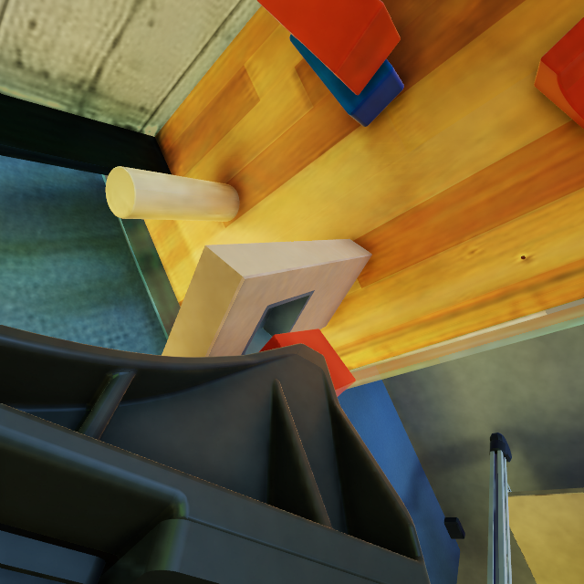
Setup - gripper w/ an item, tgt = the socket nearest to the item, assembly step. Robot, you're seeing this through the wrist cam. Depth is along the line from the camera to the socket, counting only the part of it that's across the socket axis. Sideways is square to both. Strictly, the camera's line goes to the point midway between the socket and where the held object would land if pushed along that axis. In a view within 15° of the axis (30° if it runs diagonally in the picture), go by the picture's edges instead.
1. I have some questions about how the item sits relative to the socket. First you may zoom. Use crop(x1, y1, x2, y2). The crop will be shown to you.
crop(170, 250, 360, 440)
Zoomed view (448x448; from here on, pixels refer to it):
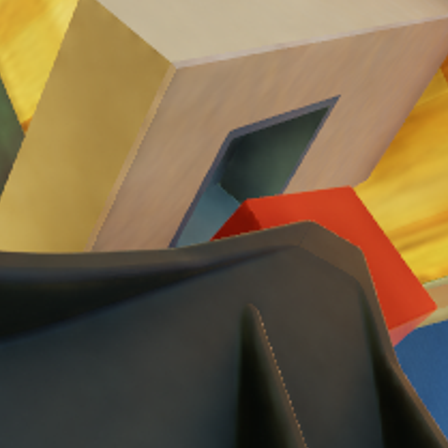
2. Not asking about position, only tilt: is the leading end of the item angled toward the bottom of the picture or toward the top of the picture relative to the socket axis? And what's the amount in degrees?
up, 14.4°
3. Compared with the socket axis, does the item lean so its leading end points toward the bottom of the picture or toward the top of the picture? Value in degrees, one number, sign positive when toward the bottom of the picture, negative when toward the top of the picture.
-14.4
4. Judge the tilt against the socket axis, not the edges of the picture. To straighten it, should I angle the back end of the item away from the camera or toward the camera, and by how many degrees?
Away from the camera, 4.0 degrees
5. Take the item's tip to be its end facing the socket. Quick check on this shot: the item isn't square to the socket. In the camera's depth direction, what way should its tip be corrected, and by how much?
Toward the camera, 4.0°
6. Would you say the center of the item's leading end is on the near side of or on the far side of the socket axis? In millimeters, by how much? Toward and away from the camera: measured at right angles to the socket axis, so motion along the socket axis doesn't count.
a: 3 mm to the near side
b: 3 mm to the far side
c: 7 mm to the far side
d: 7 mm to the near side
d
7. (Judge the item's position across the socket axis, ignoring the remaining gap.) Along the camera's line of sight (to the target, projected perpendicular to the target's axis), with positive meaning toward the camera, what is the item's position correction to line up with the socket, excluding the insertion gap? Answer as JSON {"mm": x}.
{"mm": -7}
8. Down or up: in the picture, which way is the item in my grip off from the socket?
down
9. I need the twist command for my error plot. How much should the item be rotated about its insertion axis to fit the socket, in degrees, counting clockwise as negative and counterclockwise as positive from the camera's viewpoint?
2.4°
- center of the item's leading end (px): x=256, y=239
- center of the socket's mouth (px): x=249, y=186
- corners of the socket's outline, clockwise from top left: x=232, y=138, x=330, y=105, x=261, y=222, x=158, y=277
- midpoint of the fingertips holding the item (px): x=273, y=294
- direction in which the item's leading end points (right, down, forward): [-0.54, -0.73, 0.42]
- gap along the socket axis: 10 mm
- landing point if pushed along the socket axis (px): x=217, y=205
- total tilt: 15.0°
